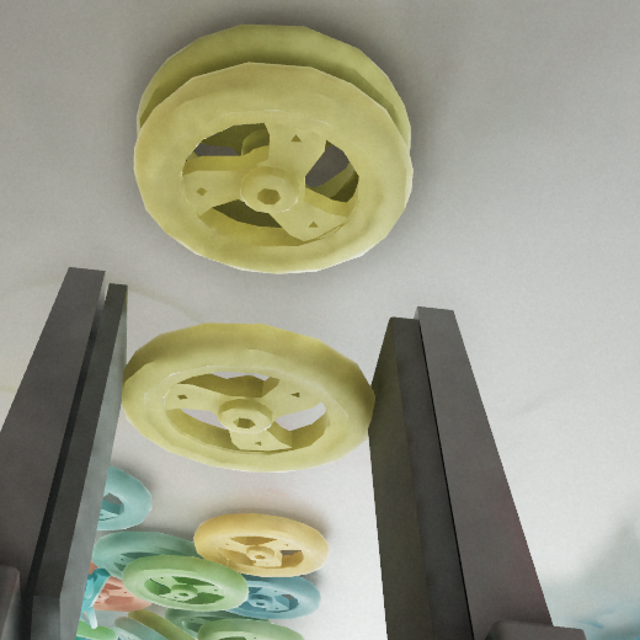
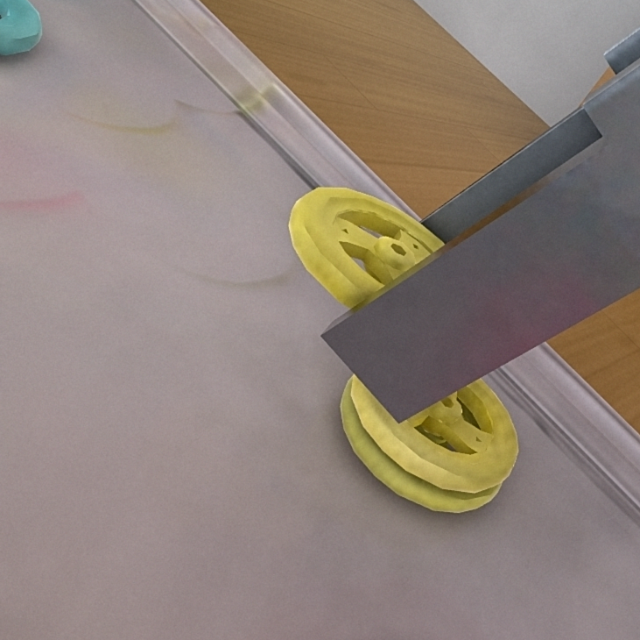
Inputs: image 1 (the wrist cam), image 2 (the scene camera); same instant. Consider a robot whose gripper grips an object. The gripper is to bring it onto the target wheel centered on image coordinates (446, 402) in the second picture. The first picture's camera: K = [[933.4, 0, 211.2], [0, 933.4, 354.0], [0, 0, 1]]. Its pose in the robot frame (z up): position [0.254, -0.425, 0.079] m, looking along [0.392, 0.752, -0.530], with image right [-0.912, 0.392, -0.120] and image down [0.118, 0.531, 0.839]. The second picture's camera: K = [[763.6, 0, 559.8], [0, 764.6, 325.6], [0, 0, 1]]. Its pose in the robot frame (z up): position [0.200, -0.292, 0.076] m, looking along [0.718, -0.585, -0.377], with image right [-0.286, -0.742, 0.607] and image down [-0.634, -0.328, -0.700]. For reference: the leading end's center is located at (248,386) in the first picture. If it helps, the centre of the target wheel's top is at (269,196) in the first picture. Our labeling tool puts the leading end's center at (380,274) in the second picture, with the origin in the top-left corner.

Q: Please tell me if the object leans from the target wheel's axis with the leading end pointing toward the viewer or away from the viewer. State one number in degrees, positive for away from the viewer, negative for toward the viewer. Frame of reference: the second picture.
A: 0
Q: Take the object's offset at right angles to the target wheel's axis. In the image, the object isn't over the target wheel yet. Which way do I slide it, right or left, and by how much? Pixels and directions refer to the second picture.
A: Right, 20 mm
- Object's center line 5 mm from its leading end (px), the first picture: (244,423)
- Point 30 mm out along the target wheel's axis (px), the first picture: (241,440)
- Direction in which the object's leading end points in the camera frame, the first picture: [0.12, -0.84, 0.53]
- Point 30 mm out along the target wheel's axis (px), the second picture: (559,266)
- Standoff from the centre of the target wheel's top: 12 mm
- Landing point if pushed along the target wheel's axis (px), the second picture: (339,332)
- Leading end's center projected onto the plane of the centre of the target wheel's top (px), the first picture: (258,303)
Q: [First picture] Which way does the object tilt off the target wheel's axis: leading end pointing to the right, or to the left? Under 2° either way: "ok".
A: ok
